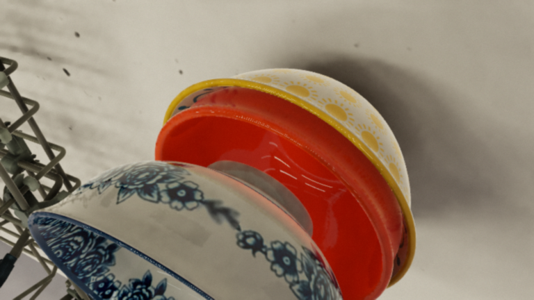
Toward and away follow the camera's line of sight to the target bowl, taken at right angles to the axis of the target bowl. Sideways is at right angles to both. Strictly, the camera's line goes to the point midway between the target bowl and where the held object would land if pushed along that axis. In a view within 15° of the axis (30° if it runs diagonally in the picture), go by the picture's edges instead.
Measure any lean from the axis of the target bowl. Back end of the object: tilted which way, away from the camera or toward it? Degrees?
Away from the camera, 7.5°

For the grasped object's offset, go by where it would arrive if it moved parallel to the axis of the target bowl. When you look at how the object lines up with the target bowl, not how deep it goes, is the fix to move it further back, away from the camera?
Yes

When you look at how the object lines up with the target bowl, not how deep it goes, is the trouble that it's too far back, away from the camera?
No

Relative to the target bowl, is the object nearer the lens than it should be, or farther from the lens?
Nearer
